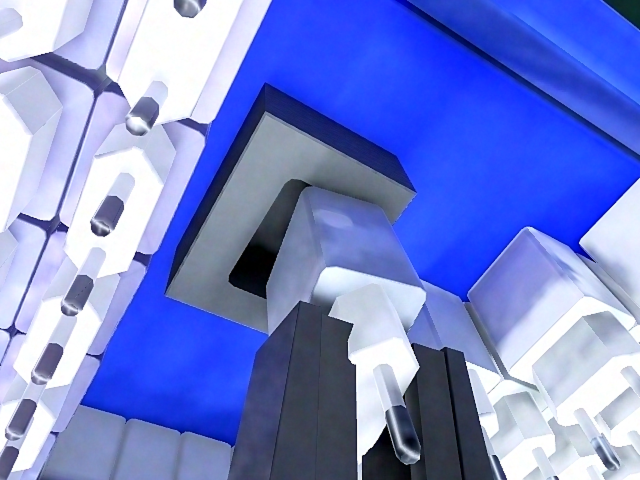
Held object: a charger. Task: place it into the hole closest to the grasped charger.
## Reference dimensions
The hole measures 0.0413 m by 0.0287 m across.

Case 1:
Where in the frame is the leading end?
(322, 250)

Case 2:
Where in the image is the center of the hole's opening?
(298, 250)

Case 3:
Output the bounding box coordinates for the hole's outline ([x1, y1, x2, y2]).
[224, 174, 375, 314]

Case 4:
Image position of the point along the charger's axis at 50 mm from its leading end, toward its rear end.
(352, 369)

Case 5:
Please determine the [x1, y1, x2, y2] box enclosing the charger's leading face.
[263, 182, 385, 309]

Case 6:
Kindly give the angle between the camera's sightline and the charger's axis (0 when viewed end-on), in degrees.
31.1°

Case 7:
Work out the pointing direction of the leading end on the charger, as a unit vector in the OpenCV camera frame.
[-0.12, -0.48, 0.87]

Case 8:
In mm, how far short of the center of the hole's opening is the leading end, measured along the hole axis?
3 mm

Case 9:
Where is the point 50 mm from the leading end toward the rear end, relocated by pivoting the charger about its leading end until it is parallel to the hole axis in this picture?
(345, 379)

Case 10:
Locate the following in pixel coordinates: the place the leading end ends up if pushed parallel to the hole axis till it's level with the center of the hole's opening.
(321, 245)

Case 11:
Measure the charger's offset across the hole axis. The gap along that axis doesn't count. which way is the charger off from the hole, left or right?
right

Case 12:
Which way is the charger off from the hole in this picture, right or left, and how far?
Right, 7 mm

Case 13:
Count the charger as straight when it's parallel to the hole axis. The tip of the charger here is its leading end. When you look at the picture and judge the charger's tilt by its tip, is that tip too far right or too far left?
The tip is too far left.

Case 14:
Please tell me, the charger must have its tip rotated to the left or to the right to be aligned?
To the right.

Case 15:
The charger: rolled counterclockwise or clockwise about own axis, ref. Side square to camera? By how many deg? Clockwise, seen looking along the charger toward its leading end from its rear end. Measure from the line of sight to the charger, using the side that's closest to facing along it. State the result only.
clockwise, 32.7°

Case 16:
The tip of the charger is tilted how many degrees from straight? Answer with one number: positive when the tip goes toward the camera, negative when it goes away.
-3.0°

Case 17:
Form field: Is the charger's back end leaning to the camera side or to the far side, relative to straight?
The back end leans 3.0° to the camera side.

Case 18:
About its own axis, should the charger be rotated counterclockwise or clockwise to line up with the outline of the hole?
clockwise

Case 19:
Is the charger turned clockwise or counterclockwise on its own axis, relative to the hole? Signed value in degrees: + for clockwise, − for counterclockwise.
-10.5

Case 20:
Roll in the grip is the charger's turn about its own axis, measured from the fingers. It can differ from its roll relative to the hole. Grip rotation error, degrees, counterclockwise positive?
+5.8°

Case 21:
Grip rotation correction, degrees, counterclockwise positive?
-5.8°
